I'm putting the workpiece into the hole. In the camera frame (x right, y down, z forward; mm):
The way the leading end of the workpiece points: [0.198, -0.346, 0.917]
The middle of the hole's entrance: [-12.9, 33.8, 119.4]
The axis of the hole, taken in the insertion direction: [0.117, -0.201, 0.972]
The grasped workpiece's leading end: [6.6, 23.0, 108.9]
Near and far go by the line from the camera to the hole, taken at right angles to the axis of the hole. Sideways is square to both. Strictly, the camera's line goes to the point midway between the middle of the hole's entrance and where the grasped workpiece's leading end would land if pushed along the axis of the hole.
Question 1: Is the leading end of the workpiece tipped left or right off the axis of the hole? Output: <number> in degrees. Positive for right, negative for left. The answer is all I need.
2

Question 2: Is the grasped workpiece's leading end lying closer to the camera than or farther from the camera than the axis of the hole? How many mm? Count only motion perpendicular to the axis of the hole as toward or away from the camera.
18 mm closer

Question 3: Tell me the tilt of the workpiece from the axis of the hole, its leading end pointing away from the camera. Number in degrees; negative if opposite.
-10

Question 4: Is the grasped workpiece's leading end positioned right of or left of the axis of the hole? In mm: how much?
16 mm right
